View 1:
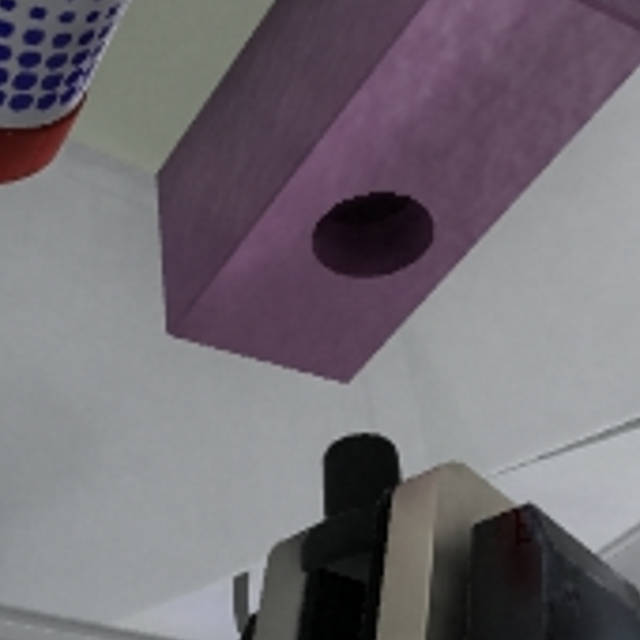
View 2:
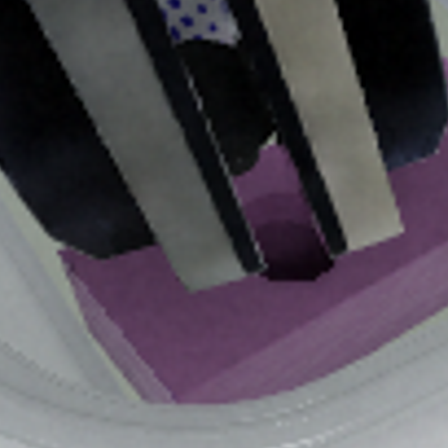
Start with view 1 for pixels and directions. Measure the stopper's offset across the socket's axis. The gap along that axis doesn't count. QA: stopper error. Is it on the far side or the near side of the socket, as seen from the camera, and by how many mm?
Far side, 2.7 mm
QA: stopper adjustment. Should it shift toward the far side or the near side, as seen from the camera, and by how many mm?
Near side, 2.7 mm
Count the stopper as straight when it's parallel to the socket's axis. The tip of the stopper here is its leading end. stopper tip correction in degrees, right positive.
-4
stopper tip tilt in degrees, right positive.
4
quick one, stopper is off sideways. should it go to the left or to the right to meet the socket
to the right
